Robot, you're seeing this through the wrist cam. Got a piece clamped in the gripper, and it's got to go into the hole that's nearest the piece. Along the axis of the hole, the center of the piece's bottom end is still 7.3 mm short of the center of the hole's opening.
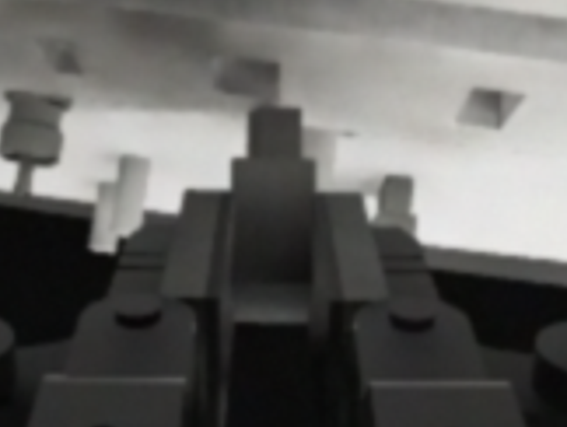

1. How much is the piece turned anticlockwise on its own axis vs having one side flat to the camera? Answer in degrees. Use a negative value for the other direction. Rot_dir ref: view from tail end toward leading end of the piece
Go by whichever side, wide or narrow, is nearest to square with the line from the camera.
0

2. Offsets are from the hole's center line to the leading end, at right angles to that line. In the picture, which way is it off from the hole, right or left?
right

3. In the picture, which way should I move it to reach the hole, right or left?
left

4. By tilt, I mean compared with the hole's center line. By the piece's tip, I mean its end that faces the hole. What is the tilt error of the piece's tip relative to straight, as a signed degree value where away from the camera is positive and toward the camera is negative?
+10°

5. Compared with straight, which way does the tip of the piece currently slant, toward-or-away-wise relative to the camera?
Away from the camera
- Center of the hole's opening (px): (244, 79)
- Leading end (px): (273, 130)
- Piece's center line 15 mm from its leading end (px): (272, 225)
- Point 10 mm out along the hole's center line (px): (235, 143)
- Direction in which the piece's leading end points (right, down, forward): [0.02, -0.92, 0.40]
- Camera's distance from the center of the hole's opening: 17.4 cm
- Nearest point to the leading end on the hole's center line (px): (237, 125)
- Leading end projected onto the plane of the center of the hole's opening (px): (279, 83)
